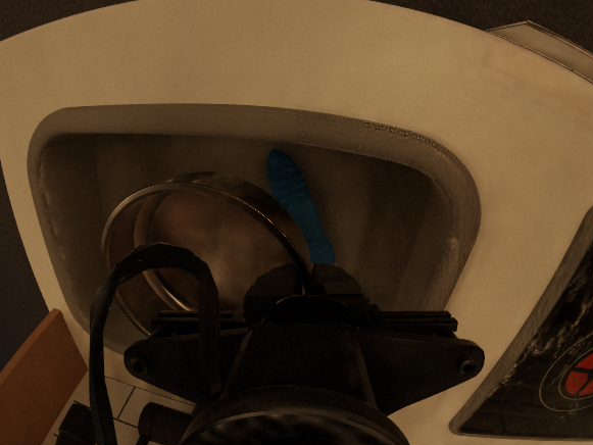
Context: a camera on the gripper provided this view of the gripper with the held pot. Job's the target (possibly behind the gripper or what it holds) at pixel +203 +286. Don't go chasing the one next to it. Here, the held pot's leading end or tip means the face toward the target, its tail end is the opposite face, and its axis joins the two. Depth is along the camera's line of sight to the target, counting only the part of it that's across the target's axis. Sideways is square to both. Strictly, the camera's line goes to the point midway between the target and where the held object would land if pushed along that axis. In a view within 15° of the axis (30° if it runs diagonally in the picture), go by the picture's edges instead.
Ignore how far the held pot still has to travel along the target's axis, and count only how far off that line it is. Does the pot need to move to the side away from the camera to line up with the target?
Yes
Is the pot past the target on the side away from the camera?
No
